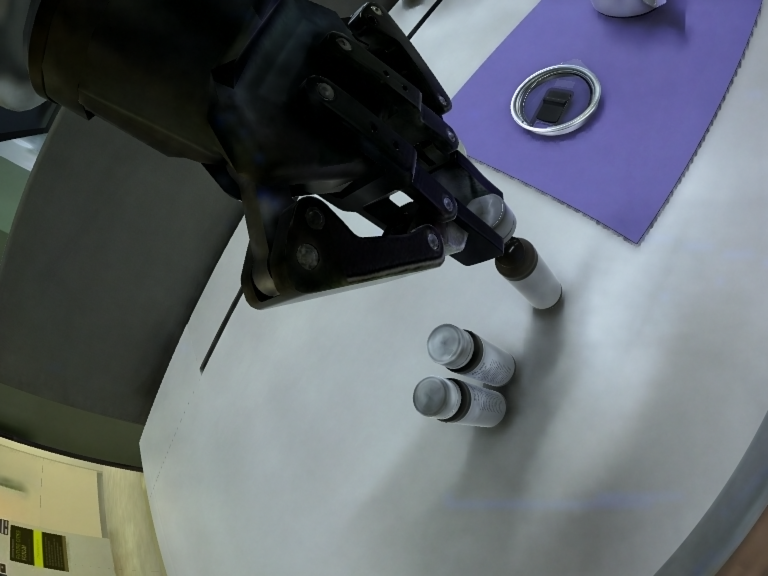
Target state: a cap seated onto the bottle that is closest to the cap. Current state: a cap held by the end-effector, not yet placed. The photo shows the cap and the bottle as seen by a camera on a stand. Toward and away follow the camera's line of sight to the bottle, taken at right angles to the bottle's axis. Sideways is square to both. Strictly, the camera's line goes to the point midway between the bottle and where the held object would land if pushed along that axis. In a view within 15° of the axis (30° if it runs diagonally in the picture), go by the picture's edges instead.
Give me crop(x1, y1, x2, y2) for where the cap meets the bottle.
crop(460, 170, 560, 270)
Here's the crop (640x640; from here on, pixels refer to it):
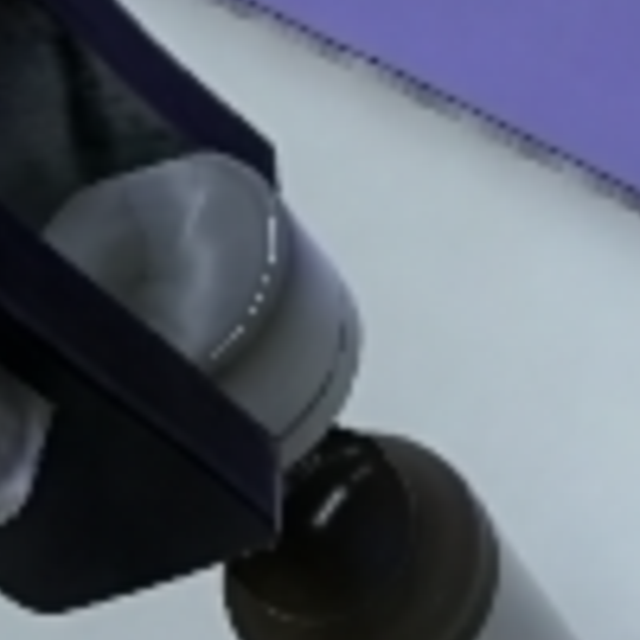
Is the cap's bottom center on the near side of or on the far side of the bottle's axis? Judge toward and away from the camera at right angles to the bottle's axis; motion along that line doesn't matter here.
near side
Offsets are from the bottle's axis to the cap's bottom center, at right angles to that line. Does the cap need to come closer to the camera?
No.
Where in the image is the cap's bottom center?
(227,366)
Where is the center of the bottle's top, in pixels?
(305,511)
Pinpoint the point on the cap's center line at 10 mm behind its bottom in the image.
(168,297)
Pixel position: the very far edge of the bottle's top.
(254,451)
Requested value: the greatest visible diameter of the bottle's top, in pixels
194
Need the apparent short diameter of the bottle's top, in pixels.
159
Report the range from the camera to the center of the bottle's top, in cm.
19.7 cm
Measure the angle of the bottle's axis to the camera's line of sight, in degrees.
35
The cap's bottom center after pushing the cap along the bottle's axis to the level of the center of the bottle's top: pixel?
(359,518)
